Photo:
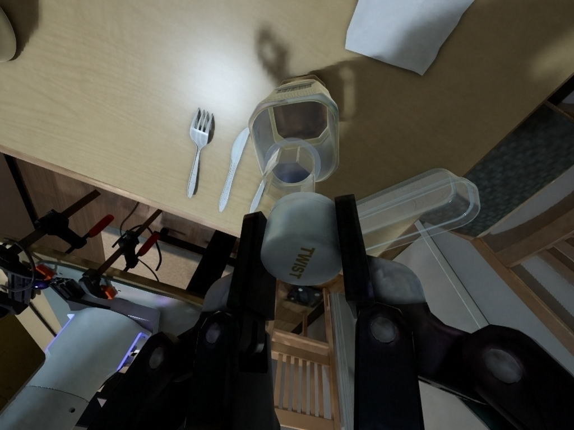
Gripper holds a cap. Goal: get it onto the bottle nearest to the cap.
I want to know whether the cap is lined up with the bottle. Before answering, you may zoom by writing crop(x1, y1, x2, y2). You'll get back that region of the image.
crop(210, 130, 400, 320)
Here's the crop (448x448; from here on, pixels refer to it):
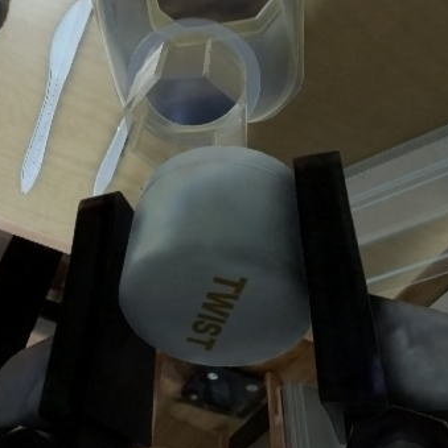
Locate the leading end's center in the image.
(222, 218)
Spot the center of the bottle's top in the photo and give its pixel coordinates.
(186, 129)
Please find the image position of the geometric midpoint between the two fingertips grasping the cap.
(217, 207)
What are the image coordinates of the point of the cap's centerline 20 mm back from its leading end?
(213, 306)
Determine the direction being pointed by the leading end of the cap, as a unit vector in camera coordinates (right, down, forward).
[0.13, -0.64, 0.75]
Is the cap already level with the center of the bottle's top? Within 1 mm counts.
no
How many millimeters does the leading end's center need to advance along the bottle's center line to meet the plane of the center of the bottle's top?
19.8 mm
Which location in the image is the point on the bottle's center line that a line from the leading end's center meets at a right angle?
(177, 184)
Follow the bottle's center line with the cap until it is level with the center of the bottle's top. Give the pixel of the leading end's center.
(224, 159)
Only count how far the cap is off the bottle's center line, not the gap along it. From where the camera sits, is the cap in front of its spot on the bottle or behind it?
behind
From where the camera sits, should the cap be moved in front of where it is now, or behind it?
in front
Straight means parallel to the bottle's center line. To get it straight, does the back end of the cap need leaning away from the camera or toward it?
Toward the camera
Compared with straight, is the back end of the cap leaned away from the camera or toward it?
Away from the camera
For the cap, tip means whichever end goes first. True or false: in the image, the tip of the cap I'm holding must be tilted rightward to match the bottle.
False
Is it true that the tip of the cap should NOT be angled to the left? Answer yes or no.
no
